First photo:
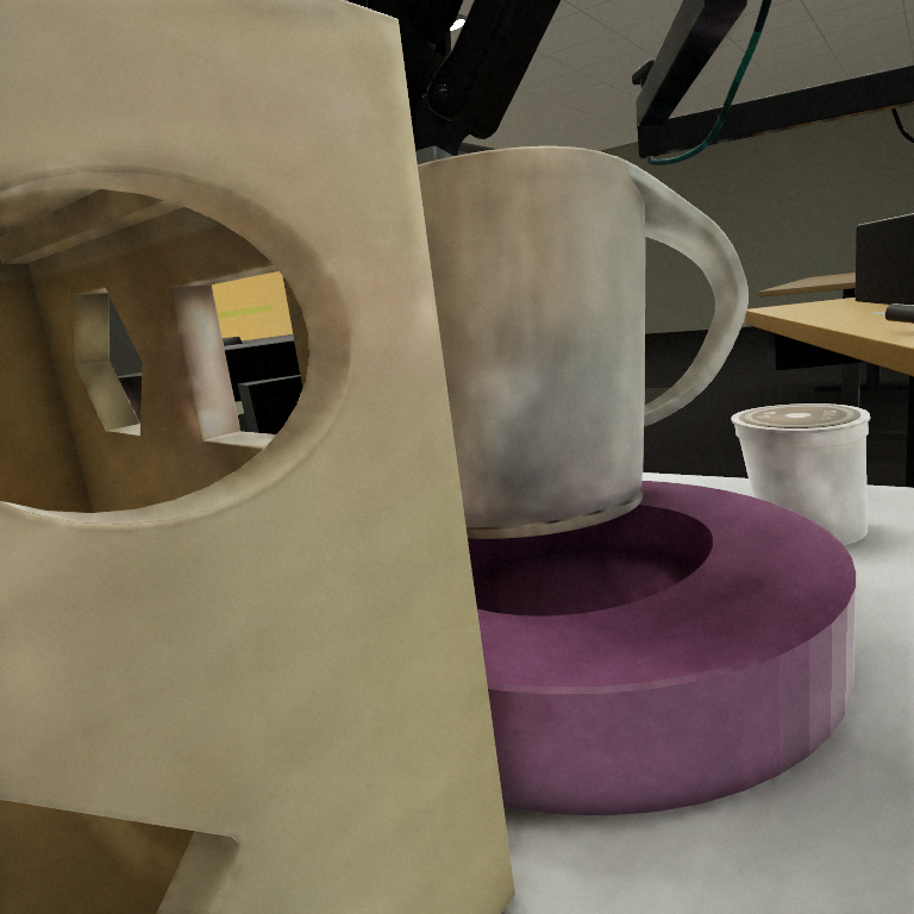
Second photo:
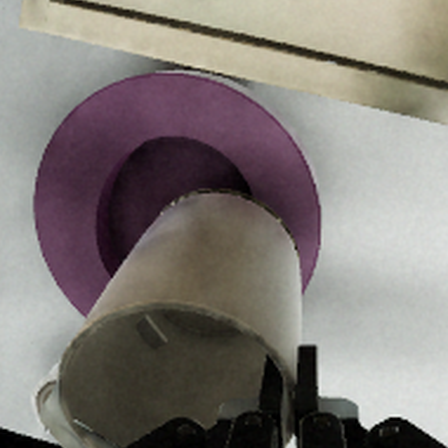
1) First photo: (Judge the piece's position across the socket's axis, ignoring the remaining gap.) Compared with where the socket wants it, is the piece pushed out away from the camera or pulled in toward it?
Pushed out
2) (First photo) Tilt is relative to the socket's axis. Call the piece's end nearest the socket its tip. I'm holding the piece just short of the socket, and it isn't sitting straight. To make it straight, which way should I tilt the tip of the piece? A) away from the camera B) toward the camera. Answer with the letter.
A
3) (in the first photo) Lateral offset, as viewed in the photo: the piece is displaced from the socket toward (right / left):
Left
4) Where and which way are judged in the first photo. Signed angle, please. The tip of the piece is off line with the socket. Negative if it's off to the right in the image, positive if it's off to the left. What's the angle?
2°
